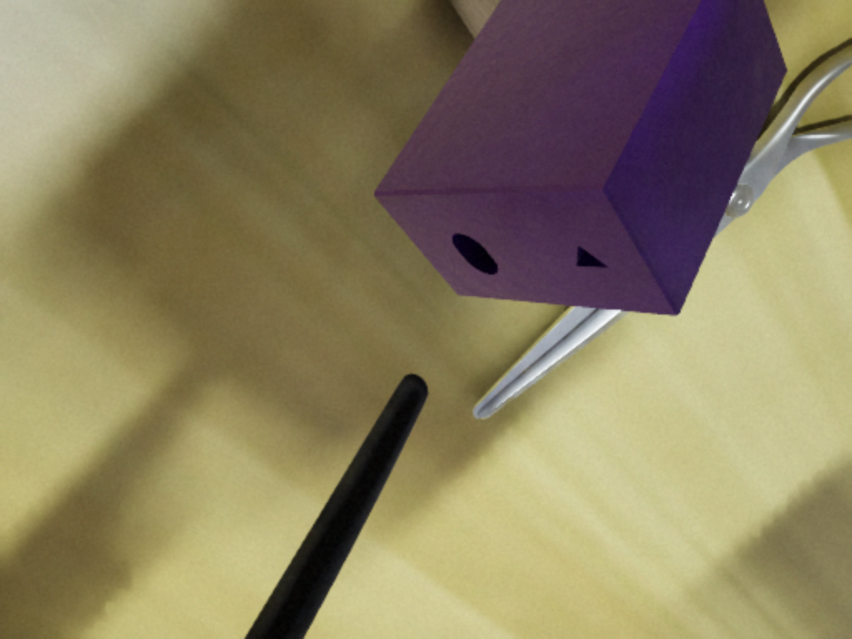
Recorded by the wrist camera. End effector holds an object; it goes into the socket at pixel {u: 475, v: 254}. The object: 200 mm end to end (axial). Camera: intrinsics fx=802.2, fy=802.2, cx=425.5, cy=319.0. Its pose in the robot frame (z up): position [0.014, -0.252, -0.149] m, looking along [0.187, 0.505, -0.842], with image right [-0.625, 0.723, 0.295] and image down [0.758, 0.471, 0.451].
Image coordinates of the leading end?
(420, 378)

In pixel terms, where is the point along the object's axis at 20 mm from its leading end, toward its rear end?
(335, 530)

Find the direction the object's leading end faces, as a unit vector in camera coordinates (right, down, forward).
[0.47, -0.81, 0.36]

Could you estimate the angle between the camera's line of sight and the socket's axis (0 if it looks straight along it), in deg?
63.0°

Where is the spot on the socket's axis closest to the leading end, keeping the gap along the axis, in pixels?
(416, 356)

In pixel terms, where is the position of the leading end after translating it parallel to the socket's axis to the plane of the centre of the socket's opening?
(475, 281)

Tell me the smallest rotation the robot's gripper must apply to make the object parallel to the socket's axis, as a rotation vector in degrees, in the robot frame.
[0, 0, 0]

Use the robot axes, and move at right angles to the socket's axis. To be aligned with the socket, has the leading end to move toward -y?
yes

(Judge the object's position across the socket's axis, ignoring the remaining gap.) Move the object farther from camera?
No

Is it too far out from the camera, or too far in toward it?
Too far out from the camera, 6.3 mm.

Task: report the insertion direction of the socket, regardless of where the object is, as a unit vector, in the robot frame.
[-0.84, 0.14, -0.53]

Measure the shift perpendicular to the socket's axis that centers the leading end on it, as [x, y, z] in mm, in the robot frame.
[-3.0, -4.6, 3.5]

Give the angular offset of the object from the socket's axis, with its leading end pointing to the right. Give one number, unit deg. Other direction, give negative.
-0.3
